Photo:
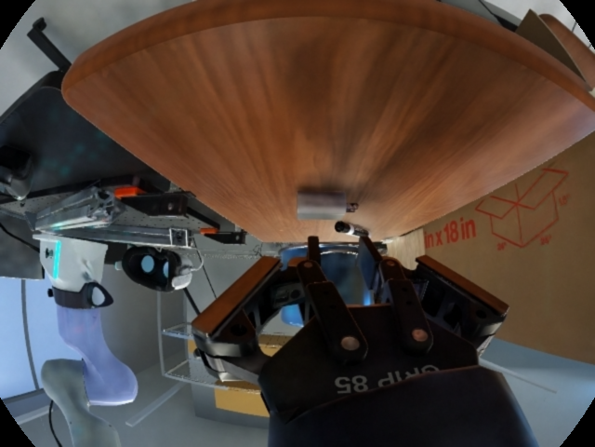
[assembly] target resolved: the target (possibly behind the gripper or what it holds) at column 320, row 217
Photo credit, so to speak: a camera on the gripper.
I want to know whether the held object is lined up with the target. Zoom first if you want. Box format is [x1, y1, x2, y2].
[240, 180, 390, 330]
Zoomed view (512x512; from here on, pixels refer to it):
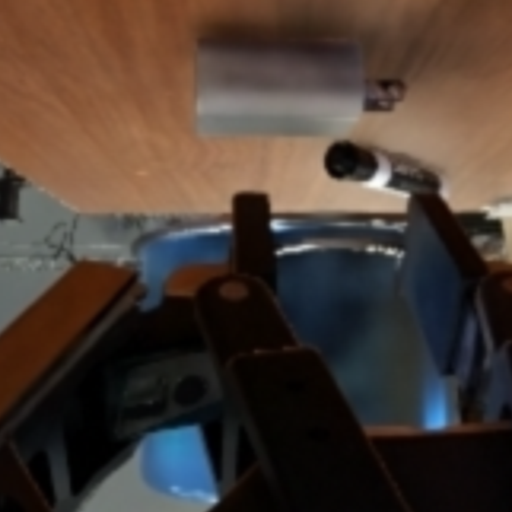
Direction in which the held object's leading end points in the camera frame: [0.00, -0.96, 0.28]
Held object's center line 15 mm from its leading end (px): (300, 297)
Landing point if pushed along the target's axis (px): (297, 127)
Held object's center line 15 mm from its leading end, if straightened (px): (299, 297)
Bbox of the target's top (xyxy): [193, 114, 363, 139]

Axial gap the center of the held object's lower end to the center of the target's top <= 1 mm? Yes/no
No
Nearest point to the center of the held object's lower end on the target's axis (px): (275, 245)

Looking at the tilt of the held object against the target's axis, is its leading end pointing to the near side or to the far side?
Far side

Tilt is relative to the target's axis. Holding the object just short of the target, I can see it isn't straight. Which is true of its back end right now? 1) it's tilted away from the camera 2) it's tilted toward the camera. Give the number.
2

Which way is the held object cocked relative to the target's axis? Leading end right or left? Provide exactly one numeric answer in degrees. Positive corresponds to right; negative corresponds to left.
-0.7

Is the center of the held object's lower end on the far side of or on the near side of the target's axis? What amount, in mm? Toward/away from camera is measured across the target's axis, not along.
Can't tell exactly from this view: probably between 11.0 mm to the near side and 7.0 mm to the far side. I'd look again from closer, or from another side.
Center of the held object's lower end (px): (299, 245)
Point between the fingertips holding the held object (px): (333, 232)
